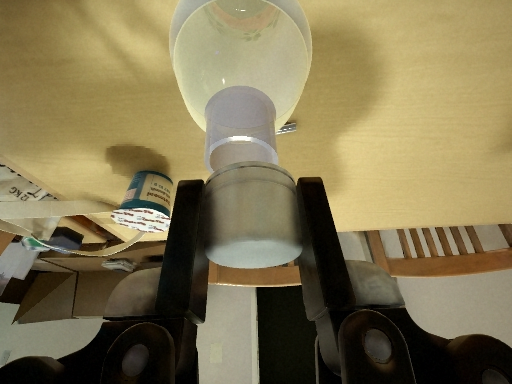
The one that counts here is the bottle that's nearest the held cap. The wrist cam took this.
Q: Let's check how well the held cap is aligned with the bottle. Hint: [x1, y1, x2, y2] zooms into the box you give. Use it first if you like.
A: [110, 90, 330, 310]
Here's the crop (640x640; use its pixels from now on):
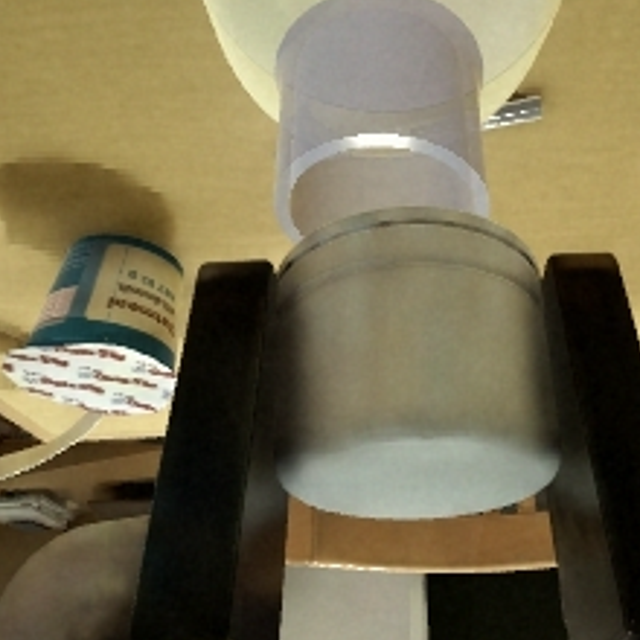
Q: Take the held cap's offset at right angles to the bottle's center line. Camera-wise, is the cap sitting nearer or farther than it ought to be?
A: farther
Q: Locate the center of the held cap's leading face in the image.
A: (407, 287)
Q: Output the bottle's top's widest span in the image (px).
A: 218 px
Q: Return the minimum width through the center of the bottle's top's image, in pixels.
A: 140 px
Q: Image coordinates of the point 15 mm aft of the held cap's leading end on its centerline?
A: (411, 403)
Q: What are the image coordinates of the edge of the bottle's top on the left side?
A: (274, 215)
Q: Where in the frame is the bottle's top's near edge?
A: (381, 133)
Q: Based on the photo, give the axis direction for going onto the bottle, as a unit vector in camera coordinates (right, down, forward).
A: [-0.03, -0.84, 0.54]
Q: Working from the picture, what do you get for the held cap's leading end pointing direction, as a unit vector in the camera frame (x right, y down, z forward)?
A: [-0.04, -0.84, 0.53]
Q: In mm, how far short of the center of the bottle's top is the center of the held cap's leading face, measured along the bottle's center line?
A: 5.4 mm
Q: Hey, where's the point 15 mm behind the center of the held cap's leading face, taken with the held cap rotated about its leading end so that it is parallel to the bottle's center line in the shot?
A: (409, 403)
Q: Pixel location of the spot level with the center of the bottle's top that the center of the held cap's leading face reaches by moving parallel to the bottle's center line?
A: (406, 251)
